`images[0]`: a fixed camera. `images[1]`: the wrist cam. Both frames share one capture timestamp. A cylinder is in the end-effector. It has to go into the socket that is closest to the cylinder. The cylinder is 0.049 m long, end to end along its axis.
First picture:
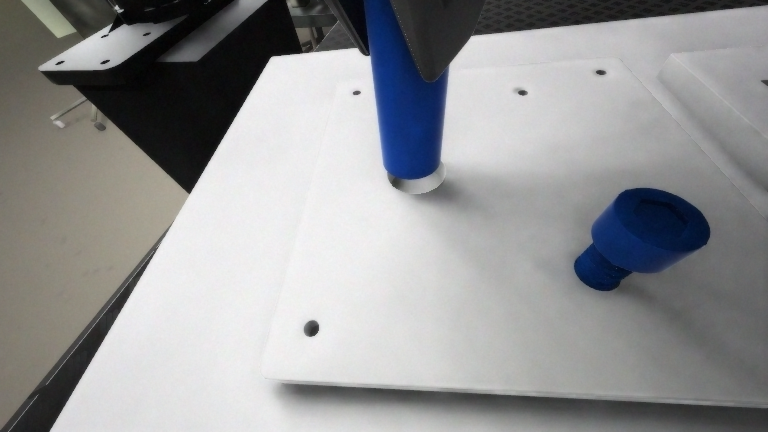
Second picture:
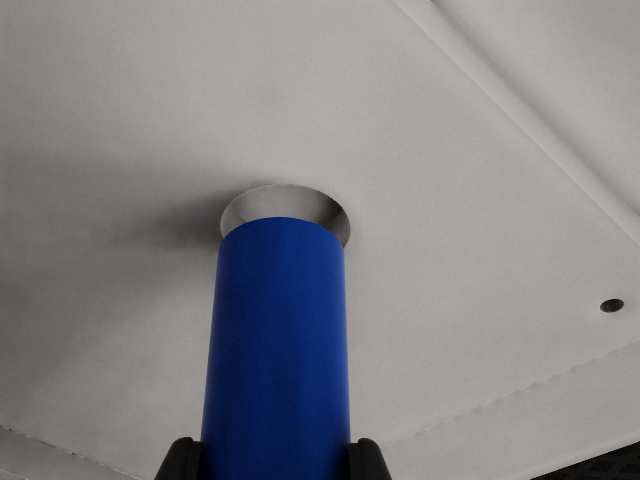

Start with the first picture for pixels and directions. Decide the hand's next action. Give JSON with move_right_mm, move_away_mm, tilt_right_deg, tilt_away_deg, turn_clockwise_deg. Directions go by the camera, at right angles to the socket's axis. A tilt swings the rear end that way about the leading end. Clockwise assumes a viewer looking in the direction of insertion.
{"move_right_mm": 1.3, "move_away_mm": 1.5, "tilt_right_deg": -2, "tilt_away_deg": -3, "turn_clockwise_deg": 0}

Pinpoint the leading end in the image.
(411, 160)

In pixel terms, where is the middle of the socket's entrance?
(416, 171)

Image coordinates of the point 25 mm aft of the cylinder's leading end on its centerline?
(410, 66)

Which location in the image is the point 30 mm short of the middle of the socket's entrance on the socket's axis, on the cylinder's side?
(412, 69)

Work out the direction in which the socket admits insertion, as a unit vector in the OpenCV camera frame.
[0.12, 0.58, 0.81]

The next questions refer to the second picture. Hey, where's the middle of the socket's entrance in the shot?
(285, 230)

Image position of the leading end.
(281, 254)

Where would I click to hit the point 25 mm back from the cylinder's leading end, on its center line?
(275, 442)

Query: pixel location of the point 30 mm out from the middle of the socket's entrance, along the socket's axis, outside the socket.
(275, 438)

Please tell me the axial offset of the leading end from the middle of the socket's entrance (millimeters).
6 mm

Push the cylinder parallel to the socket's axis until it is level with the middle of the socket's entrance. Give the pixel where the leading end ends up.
(283, 220)

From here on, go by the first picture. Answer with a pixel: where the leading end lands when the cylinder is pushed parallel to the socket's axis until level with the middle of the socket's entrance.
(412, 175)

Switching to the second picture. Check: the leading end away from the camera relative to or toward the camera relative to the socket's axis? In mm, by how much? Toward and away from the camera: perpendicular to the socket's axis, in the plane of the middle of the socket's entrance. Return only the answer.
toward, 2 mm

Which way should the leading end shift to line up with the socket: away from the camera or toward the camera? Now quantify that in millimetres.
away, 2 mm
